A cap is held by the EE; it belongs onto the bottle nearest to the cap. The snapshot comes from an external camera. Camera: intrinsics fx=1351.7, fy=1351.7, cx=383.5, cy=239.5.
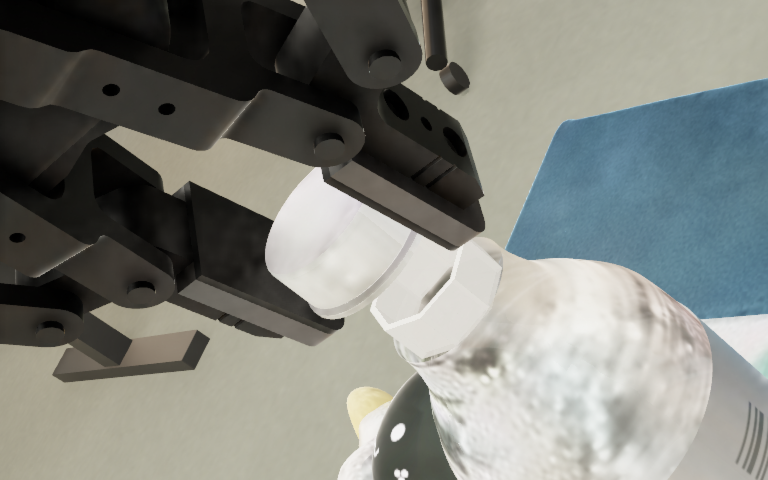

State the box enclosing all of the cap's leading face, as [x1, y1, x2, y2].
[312, 182, 430, 320]
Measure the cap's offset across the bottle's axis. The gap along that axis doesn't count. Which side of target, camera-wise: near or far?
Near.
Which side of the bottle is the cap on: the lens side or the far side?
the lens side
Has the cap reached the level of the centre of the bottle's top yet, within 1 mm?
No
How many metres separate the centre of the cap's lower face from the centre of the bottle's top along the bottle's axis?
0.0133 m
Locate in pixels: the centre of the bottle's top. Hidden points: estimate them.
(416, 274)
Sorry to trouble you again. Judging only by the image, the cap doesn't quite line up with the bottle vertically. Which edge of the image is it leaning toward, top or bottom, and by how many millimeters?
Bottom, 1.8 mm
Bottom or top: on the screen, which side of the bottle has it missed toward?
bottom
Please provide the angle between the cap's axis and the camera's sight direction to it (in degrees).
63 degrees
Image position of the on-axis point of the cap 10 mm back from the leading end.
(332, 220)
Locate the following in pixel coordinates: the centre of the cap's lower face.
(369, 249)
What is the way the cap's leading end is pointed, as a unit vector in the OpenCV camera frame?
[0.69, 0.56, 0.46]
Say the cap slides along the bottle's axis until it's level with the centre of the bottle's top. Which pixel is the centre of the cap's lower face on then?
(417, 287)
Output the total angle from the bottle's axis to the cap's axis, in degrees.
1 degree
